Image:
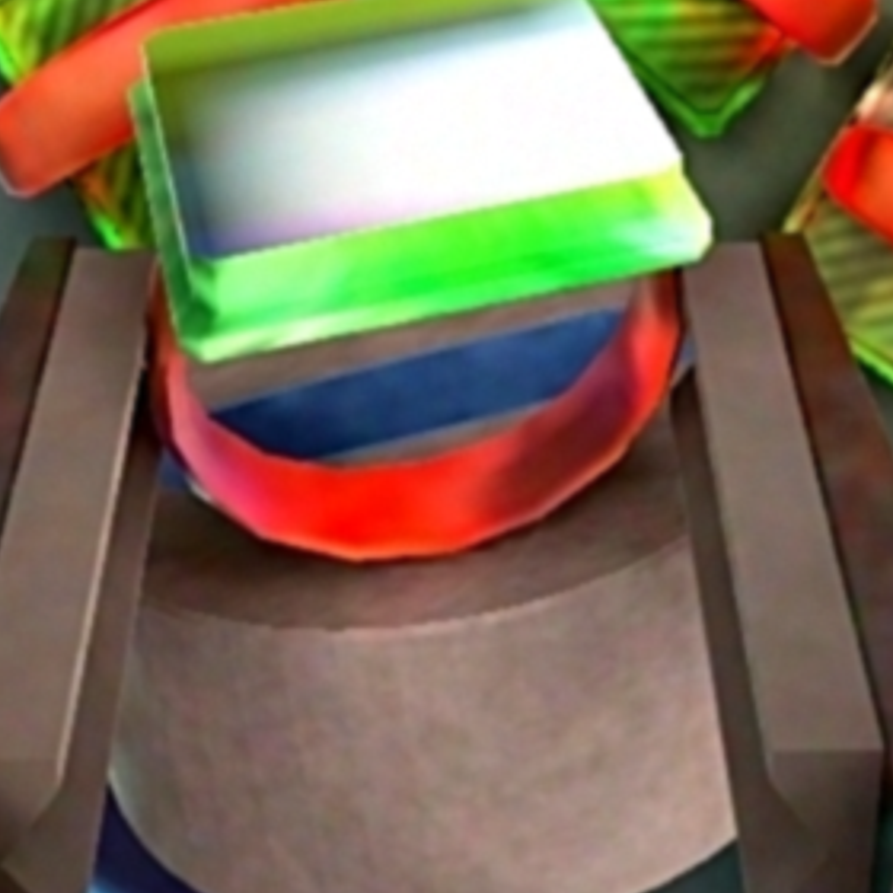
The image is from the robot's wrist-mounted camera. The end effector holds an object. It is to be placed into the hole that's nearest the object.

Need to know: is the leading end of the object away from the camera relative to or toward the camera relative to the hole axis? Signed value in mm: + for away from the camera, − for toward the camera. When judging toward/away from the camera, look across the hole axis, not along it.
-25.8
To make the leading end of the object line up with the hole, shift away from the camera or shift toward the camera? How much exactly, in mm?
Away, 25.8 mm
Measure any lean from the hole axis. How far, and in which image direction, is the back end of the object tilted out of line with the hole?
3.0° to the right
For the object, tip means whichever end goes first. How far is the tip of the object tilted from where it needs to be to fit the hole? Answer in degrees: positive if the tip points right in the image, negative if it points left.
-3.0°
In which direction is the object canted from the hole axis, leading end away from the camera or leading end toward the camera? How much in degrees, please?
Away, 9.2°
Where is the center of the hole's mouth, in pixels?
(425, 392)
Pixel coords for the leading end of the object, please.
(437, 519)
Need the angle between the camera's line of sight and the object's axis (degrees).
47.8°
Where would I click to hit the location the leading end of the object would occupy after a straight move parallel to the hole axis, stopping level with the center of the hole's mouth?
(439, 529)
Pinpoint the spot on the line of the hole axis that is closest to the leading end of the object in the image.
(423, 382)
